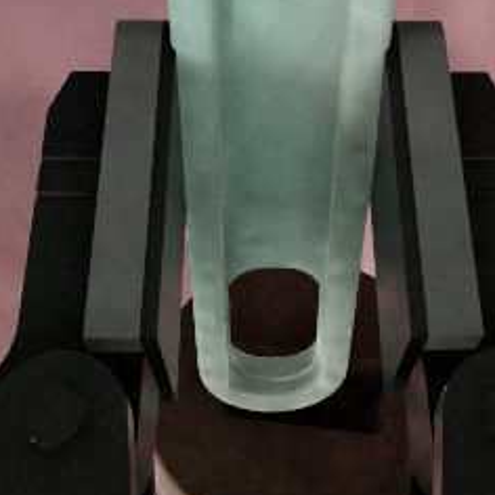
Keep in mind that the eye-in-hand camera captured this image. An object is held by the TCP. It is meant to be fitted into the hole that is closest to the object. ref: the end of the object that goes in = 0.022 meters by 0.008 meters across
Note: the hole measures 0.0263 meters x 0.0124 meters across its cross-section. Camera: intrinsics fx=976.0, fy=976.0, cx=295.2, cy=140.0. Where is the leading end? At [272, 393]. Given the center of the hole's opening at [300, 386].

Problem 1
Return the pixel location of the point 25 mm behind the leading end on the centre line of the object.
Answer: [274, 279]
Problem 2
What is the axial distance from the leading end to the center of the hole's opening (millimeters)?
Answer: 2 mm
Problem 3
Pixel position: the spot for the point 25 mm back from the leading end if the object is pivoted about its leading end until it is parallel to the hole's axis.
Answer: [273, 308]
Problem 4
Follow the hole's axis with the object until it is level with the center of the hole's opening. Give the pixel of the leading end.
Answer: [271, 398]
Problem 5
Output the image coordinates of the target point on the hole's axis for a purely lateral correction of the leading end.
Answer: [300, 381]
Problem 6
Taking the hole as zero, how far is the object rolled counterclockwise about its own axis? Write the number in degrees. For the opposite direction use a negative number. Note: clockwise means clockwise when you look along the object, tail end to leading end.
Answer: 8
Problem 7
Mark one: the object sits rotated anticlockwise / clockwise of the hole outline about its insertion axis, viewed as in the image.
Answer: anticlockwise
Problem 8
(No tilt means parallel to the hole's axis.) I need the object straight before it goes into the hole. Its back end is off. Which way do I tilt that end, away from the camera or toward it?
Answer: Toward the camera.
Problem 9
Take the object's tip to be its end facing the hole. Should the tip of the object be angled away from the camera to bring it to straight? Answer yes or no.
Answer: yes
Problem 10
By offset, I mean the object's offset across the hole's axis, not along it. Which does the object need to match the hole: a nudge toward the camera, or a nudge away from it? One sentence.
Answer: It needs a nudge away from the camera.
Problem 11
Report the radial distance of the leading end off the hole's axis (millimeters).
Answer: 5 mm
